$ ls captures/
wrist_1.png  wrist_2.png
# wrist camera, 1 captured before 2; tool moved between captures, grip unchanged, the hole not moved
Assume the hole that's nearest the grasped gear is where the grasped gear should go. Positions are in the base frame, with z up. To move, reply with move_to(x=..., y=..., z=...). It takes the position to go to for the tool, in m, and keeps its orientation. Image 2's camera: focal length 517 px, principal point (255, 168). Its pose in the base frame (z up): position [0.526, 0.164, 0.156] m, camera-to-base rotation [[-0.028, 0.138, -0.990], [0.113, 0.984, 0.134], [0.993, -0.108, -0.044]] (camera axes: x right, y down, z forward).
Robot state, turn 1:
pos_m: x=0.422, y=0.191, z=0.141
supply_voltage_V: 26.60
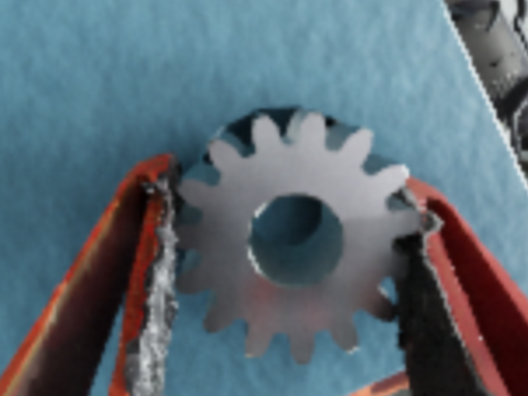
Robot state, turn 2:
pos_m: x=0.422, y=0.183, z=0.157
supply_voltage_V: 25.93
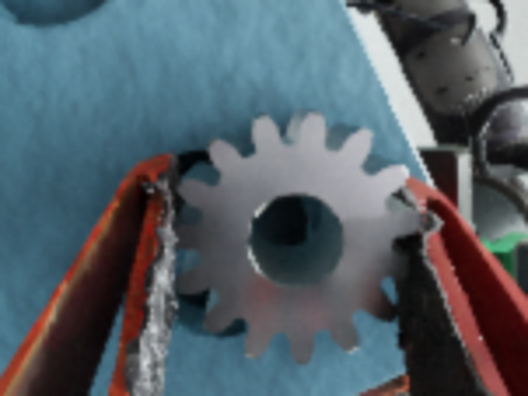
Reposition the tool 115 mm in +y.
move_to(x=0.422, y=0.298, z=0.157)
